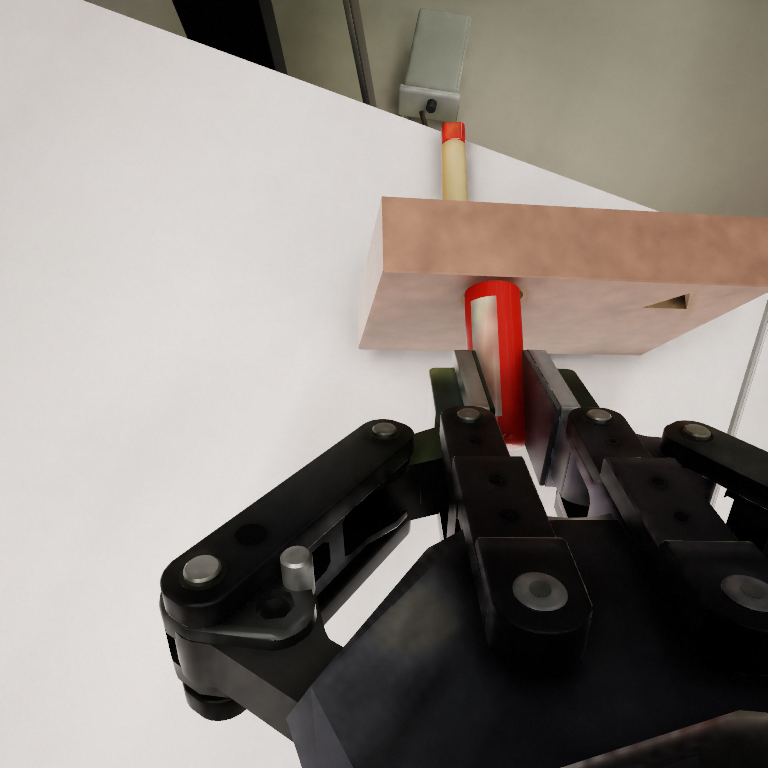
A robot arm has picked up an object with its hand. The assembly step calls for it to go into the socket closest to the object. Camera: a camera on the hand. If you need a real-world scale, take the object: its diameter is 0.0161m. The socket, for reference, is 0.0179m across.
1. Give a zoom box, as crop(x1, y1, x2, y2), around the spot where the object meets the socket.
crop(360, 240, 580, 460)
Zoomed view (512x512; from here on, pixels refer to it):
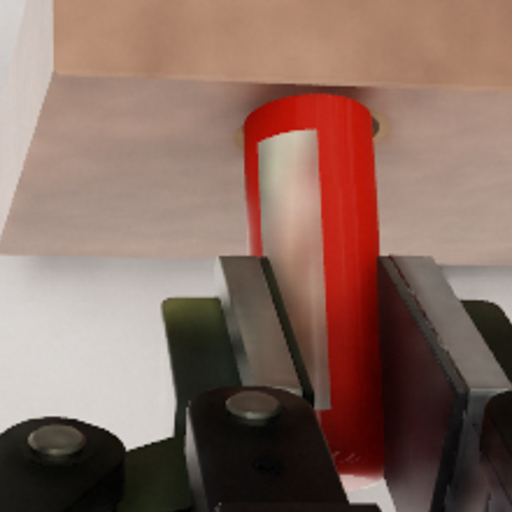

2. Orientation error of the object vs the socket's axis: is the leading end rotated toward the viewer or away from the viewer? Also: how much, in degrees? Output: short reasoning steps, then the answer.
If it were straight, the object would be seen about 69° from end-on
It's seen about 65° from end-on
Its rear end leans 69 - 65 = 4° toward the viewer, so its leading end points away from the viewer
Final answer: Away, 4°

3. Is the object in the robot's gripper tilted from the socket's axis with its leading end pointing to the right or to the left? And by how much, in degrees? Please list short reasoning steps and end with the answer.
Leading end at (306, 121)
30 mm back along its center line: (318, 347)
If it were straight, that would be at (321, 351)
The difference has a component of 2.7 px to the left
At about 8.38 px/mm, that's 2.7 / 8.38 = 0.3 mm
Its rear end leans asin(0.3 / 30) = 1° that way, so its leading end points to the right
Final answer: Right, 1°

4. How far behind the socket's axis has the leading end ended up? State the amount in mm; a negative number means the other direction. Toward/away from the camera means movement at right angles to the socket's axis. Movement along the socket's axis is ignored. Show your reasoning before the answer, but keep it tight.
Leading end at (306, 121), socket at (310, 133)
Gap along the axis ≈ 1.7 mm
Pushed straight in, it lands at (306, 109)
Its miss has a component of 24.4 px toward the viewer
Scale that way ≈ 2.81 px/mm
Offset = 24.4 / 2.81 = 8.7 mm
Final answer: -8.7
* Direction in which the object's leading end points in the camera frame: [0.01, -0.96, 0.29]
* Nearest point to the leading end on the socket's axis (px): (311, 145)
